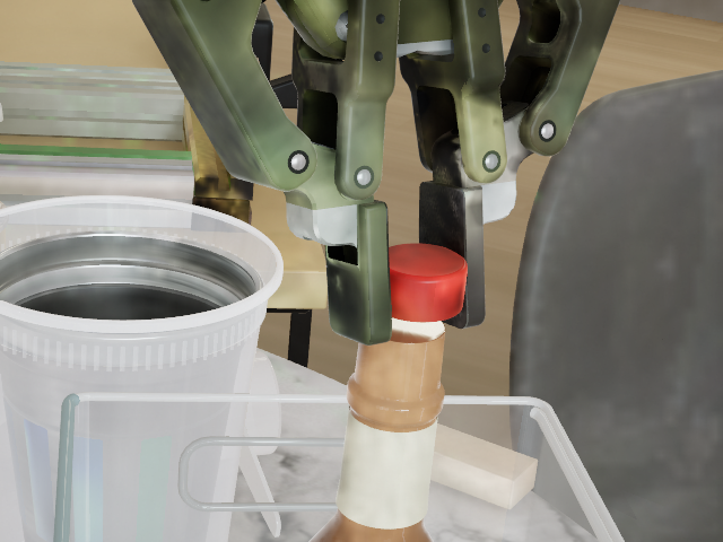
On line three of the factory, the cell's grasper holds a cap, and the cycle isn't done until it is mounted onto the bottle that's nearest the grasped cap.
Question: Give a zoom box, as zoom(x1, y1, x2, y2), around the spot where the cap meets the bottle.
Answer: zoom(330, 230, 500, 400)
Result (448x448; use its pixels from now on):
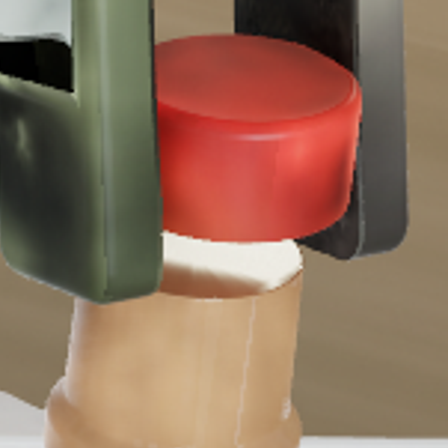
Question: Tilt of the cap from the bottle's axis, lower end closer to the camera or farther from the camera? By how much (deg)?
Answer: 0°
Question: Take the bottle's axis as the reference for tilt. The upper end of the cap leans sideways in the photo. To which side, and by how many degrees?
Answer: Left, 3°
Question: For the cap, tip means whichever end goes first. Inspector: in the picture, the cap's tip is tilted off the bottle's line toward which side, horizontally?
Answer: Right
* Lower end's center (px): (228, 191)
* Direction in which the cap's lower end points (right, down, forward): [-0.04, 0.92, 0.38]
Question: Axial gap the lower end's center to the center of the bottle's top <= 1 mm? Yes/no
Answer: No
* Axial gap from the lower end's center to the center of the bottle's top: 6.4 mm
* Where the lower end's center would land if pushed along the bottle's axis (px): (221, 250)
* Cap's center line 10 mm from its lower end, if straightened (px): (238, 99)
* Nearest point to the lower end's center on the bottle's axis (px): (199, 190)
